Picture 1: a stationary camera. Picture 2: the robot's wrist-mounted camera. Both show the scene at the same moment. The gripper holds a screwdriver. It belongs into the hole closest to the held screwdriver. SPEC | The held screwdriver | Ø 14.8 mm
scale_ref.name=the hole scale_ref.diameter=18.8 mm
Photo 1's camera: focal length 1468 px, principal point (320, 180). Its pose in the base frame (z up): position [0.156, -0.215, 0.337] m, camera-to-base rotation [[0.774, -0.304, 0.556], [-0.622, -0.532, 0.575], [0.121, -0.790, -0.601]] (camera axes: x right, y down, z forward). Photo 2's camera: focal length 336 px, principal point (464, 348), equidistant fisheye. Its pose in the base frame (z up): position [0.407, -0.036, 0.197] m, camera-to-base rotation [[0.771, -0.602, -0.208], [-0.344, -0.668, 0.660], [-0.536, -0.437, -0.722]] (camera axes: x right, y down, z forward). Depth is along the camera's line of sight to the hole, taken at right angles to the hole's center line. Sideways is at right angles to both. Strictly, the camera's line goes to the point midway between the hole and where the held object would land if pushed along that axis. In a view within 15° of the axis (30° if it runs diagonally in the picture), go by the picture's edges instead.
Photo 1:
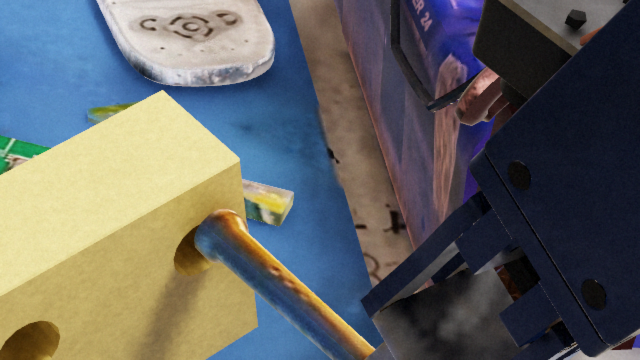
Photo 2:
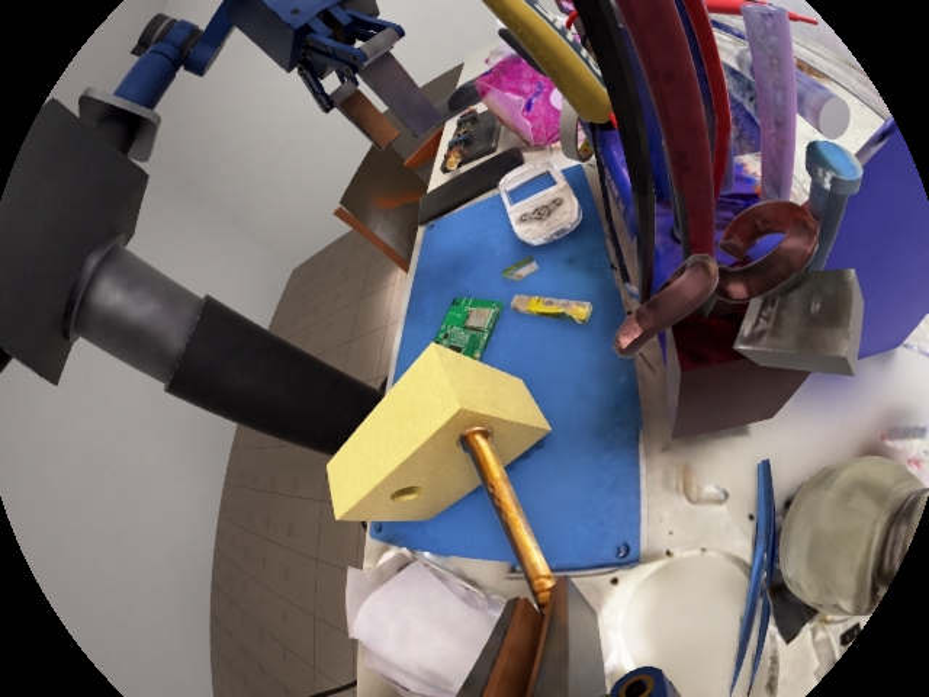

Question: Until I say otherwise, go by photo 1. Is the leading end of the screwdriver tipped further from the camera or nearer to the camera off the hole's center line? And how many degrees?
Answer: further, 2°
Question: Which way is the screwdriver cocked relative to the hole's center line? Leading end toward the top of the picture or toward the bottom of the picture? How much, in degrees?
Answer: down, 1°
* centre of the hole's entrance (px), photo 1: (201, 247)
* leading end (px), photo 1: (213, 228)
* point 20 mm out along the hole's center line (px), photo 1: (243, 288)
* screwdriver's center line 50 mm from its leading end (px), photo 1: (325, 329)
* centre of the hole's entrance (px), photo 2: (475, 438)
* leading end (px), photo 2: (473, 432)
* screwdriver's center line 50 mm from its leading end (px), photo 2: (519, 536)
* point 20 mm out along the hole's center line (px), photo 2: (492, 475)
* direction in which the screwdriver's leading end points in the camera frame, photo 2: [-0.33, -0.65, 0.68]
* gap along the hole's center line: 0.0007 m
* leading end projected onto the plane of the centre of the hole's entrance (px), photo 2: (473, 431)
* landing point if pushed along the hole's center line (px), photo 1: (211, 227)
